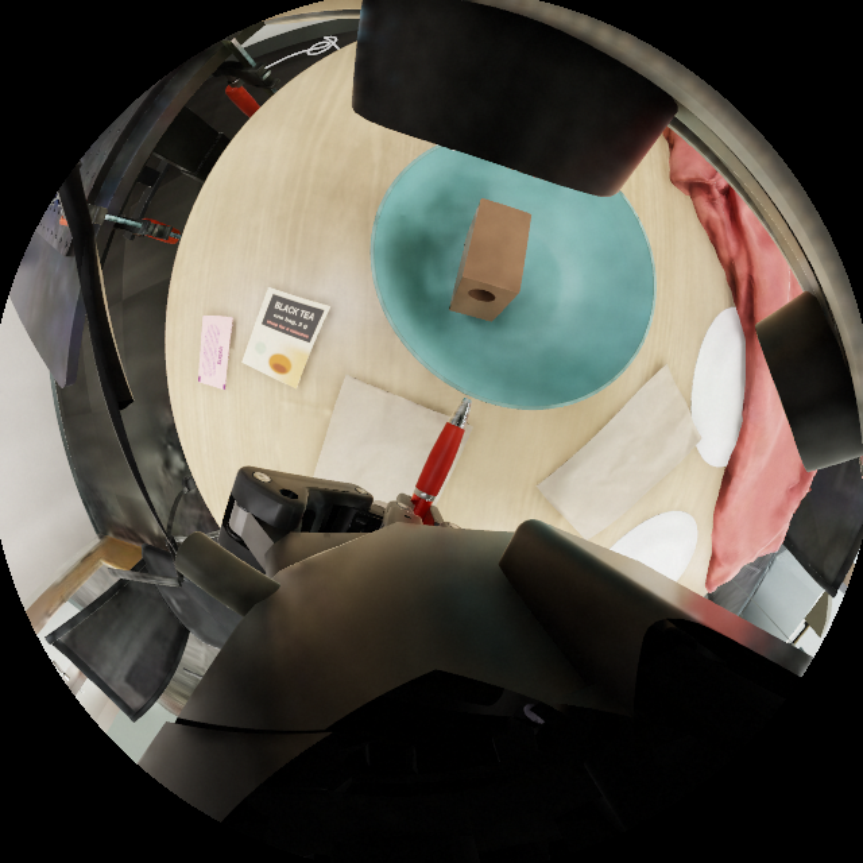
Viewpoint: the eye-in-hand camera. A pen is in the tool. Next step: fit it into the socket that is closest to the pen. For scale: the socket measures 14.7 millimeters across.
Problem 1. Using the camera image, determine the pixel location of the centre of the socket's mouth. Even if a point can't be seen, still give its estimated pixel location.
[481, 295]
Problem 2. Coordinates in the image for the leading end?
[468, 398]
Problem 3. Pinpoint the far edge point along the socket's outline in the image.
[480, 300]
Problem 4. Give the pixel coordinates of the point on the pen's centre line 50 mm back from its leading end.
[428, 487]
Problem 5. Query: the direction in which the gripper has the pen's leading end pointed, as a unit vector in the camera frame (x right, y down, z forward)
[0.41, -0.91, -0.07]
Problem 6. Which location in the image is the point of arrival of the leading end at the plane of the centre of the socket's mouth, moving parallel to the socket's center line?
[489, 299]
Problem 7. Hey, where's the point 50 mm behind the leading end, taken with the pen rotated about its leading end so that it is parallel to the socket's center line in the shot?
[445, 493]
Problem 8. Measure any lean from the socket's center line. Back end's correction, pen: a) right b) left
a
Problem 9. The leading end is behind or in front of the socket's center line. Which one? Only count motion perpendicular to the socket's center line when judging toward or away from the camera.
behind
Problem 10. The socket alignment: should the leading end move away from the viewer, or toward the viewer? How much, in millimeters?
toward, 3 mm
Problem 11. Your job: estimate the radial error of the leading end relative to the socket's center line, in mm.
6 mm
